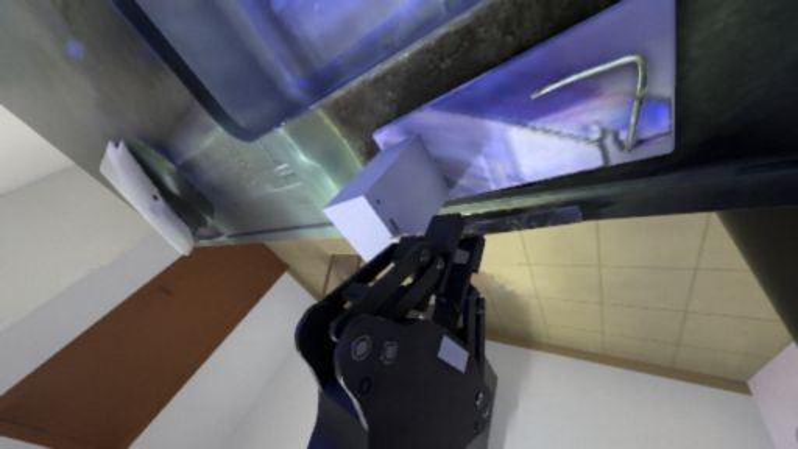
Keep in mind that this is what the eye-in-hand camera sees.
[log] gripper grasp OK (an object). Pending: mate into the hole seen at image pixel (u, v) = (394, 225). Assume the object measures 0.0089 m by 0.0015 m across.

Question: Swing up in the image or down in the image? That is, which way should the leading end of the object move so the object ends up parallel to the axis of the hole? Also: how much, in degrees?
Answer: Up, 1 degree
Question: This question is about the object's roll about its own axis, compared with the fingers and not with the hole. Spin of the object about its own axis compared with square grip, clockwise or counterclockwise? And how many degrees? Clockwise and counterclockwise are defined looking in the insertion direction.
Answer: Unclear from this view: somewhere between 19 degrees clockwise and 20 degrees counterclockwise. A closer look or another angle would help.
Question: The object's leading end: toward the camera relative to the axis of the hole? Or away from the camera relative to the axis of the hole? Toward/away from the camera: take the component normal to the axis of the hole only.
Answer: Toward
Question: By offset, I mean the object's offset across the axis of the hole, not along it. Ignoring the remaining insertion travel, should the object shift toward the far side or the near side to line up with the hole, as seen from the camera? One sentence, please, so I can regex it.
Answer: It should shift toward the far side.
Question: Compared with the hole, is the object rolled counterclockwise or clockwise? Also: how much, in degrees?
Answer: Hard to tell from this view: probably between 1 degree clockwise and 38 degrees counterclockwise. A closer look or another angle would help.
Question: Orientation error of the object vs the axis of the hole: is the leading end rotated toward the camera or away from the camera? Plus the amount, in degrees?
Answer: 0 degrees
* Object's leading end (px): [394, 241]
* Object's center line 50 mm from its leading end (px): [470, 230]
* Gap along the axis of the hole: 1.1 mm
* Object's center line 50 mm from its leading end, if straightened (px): [471, 231]
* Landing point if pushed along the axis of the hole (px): [392, 241]
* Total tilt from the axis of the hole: 1 degree
